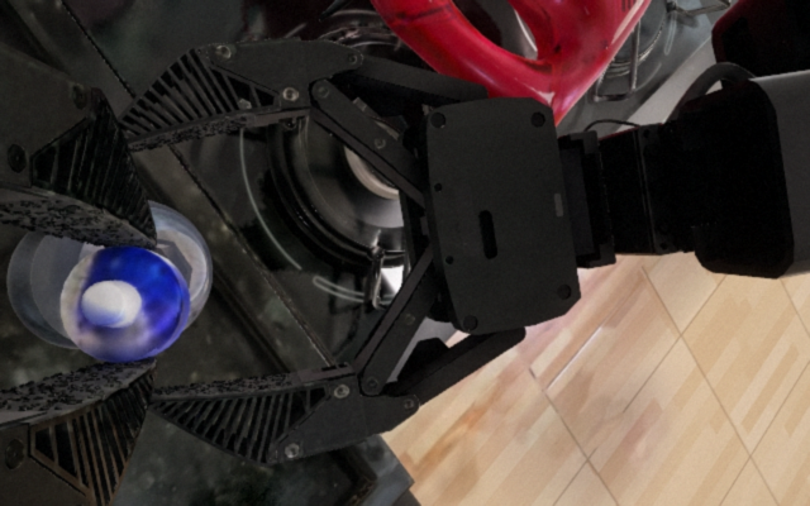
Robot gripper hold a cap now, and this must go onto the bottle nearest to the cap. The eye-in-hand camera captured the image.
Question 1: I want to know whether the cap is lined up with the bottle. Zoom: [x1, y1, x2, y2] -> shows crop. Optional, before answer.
[30, 200, 260, 430]
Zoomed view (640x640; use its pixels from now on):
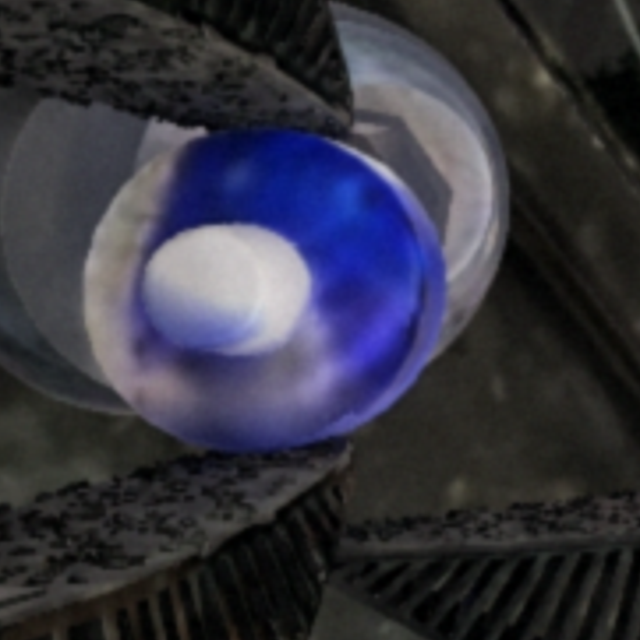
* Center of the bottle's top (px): (334, 216)
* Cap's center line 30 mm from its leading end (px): (206, 288)
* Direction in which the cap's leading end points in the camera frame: [-0.12, 0.07, 0.99]
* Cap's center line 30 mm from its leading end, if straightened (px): (368, 291)
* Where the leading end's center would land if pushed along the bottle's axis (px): (272, 289)
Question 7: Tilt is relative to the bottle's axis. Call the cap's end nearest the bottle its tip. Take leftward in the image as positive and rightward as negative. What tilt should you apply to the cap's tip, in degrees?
25°
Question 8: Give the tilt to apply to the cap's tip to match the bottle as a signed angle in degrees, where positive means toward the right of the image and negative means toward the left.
-25°
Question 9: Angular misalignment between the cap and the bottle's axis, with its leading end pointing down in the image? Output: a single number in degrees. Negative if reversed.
1
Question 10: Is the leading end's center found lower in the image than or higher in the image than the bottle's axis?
Lower
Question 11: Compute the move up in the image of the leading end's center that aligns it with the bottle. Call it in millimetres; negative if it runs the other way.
7.4
